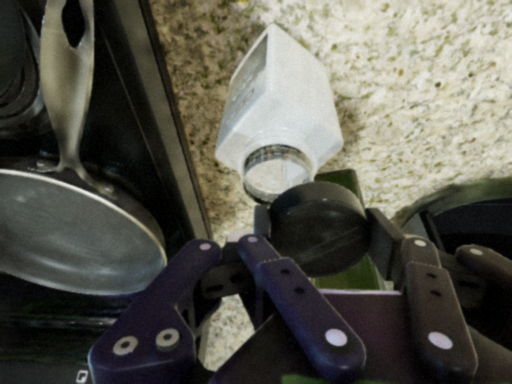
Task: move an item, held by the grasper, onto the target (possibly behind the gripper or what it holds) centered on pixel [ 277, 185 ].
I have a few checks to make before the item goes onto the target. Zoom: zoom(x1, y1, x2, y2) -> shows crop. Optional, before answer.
zoom(220, 40, 500, 320)
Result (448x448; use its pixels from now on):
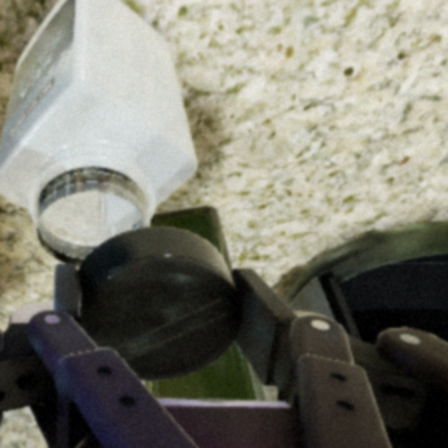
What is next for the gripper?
Tilt the item's back end 3 degrees to the left and 11 degrees further from the camera, pivoting on its leading end. Shift the item 2.12 cm to the left and 0.54 cm further from the camera. Then push it straight on.
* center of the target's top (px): [91, 233]
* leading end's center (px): [149, 289]
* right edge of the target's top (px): [150, 229]
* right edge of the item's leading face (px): [228, 283]
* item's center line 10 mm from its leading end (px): [153, 308]
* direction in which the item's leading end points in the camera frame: [0.03, -0.58, 0.81]
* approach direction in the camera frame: [0.05, -0.73, 0.68]
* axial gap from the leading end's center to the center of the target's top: 3.45 cm
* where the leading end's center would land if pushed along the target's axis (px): [142, 221]
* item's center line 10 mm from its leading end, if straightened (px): [152, 312]
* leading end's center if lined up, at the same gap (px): [91, 300]
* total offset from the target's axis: 2.19 cm
